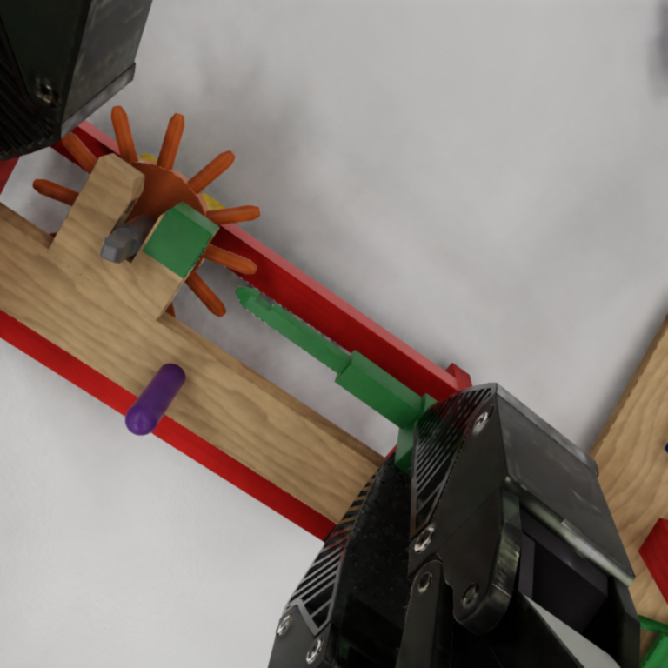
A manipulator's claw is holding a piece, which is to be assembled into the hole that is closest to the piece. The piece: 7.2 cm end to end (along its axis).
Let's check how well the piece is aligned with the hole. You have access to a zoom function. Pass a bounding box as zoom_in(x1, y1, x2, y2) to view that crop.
zoom_in(110, 170, 330, 390)
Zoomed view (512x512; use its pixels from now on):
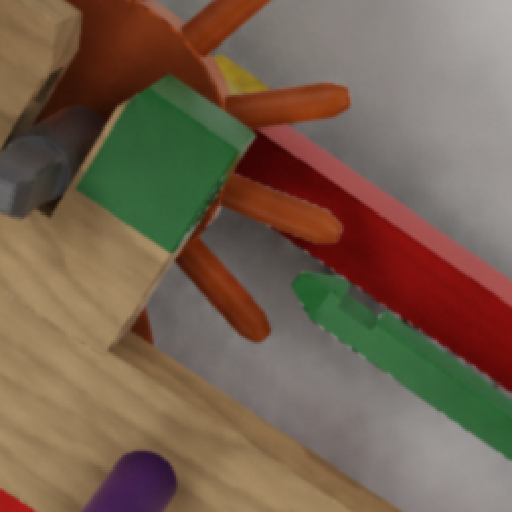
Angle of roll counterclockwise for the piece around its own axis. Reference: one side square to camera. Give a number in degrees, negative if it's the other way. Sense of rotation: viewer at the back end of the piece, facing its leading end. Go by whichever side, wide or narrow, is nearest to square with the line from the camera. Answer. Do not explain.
+29
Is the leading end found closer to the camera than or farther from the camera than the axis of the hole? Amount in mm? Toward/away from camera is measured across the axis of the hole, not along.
Unclear from this view: probably between 10.0 mm closer and 8.0 mm farther. I'd look again from closer, or from another side.
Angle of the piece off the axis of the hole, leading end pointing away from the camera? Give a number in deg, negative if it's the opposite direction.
0
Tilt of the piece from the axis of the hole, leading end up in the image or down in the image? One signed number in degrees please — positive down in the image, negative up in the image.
-2
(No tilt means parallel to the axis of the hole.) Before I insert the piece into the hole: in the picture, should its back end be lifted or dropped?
Lifted
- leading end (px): (296, 278)
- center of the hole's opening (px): (209, 201)
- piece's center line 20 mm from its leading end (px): (436, 377)
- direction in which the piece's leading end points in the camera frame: [-0.80, -0.58, -0.15]
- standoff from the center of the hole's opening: 13.2 mm
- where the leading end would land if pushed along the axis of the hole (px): (199, 213)
